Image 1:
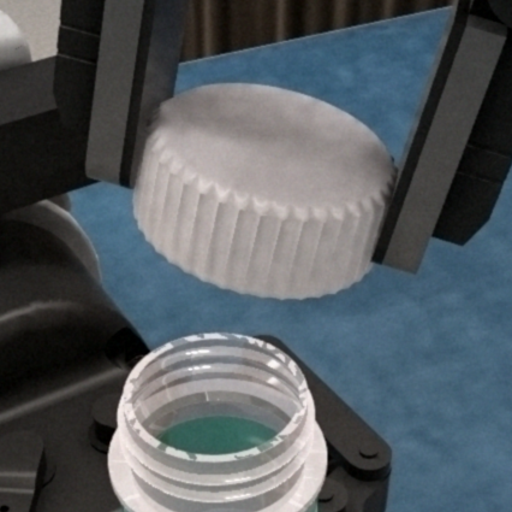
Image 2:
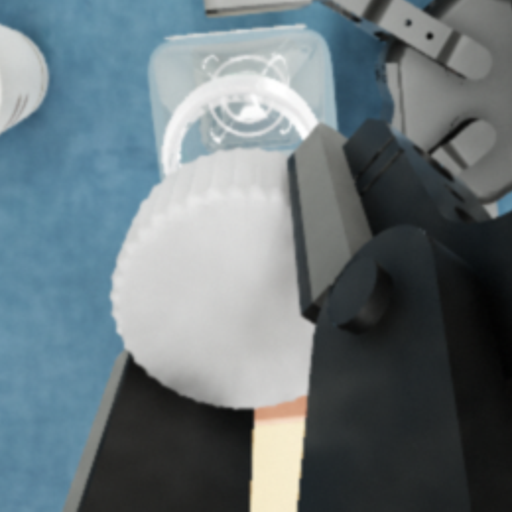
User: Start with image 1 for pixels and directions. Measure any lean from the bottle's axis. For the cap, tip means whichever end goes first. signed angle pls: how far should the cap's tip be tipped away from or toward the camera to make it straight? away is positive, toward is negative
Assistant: +4°
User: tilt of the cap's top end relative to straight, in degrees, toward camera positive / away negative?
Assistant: -4°
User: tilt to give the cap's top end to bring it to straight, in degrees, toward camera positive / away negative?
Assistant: +4°
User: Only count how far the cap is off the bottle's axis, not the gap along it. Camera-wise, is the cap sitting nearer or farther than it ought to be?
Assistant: farther
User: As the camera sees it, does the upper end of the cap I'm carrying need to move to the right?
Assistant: No
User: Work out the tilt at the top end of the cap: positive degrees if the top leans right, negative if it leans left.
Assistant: +12°
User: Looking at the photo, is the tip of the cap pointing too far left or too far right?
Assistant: It's pointing too far left.
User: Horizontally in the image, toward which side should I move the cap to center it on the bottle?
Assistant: The left.
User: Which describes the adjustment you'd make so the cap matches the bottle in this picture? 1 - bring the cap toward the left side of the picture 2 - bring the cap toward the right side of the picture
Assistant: 1
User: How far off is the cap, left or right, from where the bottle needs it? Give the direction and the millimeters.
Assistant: 6.7 mm right
